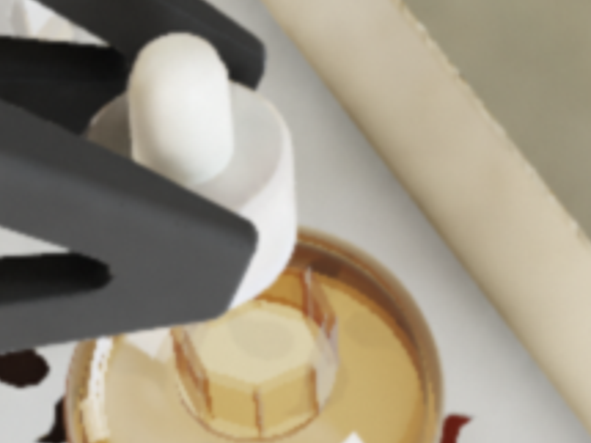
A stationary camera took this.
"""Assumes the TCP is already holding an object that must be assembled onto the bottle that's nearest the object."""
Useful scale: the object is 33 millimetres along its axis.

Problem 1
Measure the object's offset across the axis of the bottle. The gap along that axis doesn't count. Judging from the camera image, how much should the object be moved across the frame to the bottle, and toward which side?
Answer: 6.4 mm toward the right

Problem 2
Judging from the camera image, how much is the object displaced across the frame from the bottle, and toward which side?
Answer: 6.4 mm toward the left

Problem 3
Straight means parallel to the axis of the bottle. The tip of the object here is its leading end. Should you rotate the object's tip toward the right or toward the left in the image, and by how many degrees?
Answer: Toward the left, 2°

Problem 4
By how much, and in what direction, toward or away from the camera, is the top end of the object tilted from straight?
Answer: 11° away from the camera

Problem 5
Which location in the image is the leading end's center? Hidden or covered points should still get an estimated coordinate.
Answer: (190,234)

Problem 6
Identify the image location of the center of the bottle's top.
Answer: (254,321)

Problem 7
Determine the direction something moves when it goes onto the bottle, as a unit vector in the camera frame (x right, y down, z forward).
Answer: [-0.06, 0.49, 0.87]

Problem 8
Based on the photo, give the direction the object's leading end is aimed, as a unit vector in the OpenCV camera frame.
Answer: [0.00, 0.65, 0.76]

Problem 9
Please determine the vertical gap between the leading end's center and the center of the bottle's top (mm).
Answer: 22.4 mm

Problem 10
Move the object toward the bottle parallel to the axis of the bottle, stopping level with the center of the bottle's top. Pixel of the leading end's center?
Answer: (200,321)

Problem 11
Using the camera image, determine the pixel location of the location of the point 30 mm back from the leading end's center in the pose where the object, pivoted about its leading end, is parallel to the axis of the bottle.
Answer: (175,101)
